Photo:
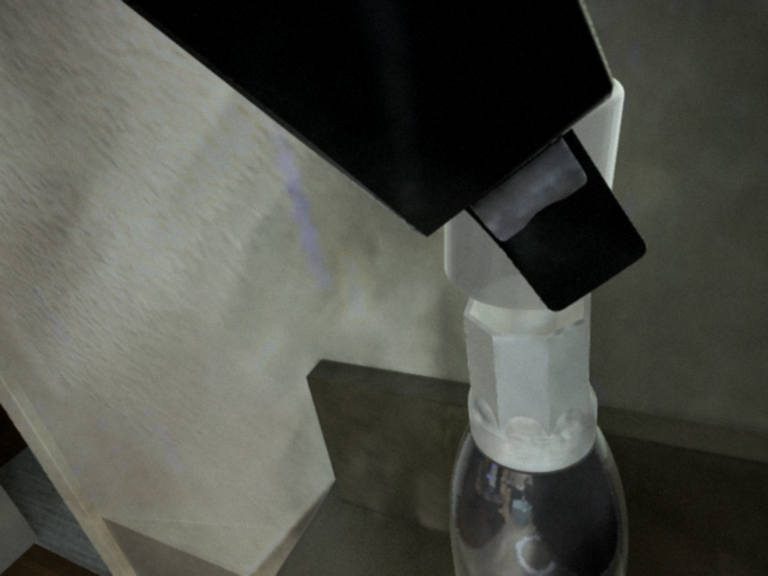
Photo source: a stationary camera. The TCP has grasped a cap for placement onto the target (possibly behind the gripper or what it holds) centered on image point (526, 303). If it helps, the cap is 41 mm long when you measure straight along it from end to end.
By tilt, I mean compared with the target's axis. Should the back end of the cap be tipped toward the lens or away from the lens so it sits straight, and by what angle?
Away from the lens, 6°
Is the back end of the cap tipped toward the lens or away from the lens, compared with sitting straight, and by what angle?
Toward the lens, 6°
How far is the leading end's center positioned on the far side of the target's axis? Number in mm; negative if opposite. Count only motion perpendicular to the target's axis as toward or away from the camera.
5.6
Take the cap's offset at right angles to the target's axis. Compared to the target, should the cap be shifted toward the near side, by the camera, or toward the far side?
Toward the near side, 5.6 mm.
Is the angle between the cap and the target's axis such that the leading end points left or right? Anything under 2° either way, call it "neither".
left
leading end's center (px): x=520, y=263
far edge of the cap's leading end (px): x=519, y=226
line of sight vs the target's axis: 58°
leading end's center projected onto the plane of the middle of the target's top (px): x=521, y=292
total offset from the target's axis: 5.7 mm
